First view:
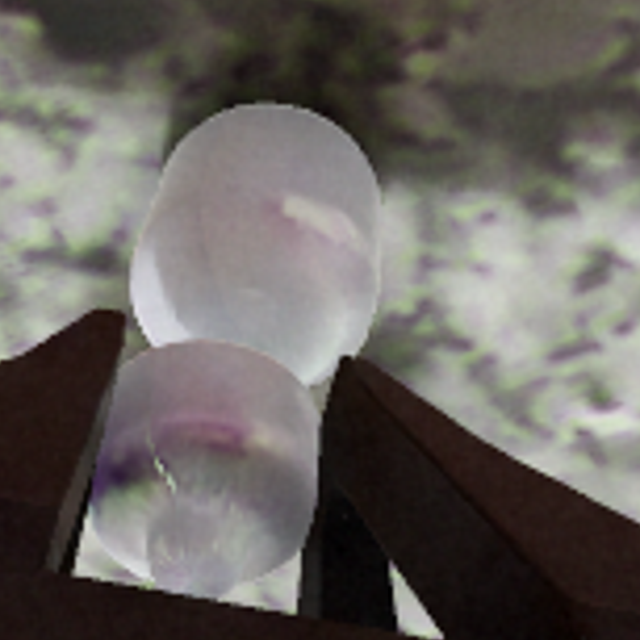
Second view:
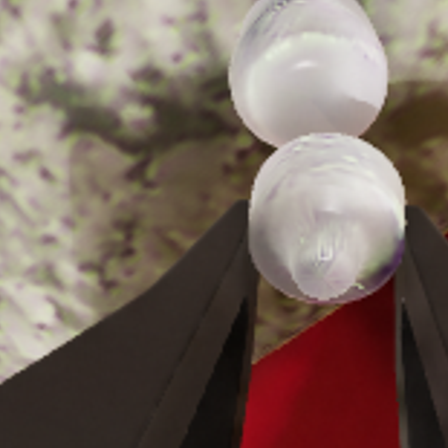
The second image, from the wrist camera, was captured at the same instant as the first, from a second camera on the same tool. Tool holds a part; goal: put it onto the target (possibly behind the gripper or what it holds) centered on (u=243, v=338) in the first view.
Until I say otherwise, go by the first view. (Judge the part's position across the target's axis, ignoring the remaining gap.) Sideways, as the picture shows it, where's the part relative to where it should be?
Too far left

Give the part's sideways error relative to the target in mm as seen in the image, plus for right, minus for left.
-1.9 mm

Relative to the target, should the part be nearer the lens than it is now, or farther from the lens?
Farther

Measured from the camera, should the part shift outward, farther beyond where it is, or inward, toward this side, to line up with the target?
Outward

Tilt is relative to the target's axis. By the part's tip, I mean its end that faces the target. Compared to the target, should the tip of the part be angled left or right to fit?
Right.
